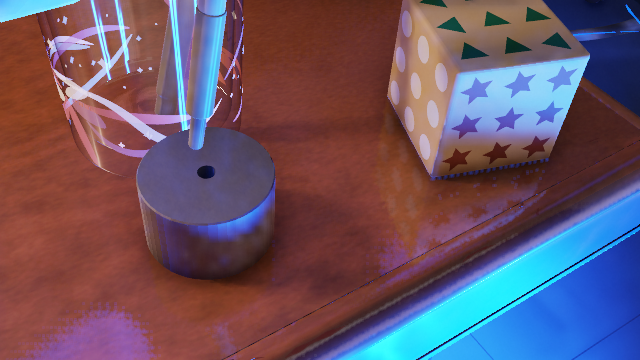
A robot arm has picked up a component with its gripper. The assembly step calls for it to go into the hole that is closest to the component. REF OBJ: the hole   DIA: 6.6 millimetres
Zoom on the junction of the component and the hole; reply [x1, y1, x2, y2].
[110, 80, 270, 240]
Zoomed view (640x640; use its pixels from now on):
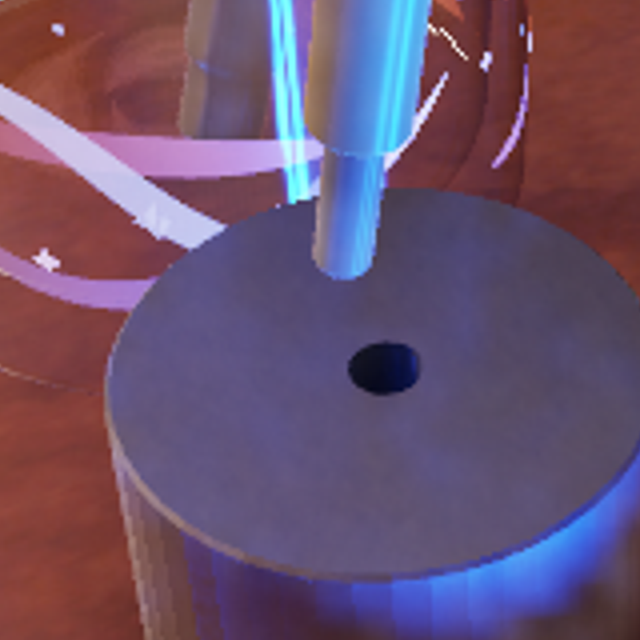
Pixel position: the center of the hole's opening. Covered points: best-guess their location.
(385, 368)
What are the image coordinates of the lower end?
(342, 261)
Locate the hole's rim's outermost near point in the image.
(388, 394)
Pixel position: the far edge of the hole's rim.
(383, 341)
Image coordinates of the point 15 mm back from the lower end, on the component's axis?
(358, 118)
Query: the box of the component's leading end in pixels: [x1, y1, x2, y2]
[312, 243, 371, 280]
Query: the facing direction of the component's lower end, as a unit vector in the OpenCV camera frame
[-0.20, 0.73, 0.65]
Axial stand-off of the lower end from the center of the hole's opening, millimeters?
19 mm
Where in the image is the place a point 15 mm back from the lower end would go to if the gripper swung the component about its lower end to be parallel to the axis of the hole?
(329, 124)
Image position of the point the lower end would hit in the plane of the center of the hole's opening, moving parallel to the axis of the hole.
(356, 420)
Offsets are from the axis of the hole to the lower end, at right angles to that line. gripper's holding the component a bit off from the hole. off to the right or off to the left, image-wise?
to the left
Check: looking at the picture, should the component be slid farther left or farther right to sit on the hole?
Farther right
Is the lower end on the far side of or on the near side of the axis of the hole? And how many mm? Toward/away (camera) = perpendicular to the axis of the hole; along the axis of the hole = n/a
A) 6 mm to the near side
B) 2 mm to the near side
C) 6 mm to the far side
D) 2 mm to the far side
A
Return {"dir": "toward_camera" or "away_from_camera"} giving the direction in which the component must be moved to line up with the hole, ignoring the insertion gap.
{"dir": "away_from_camera"}
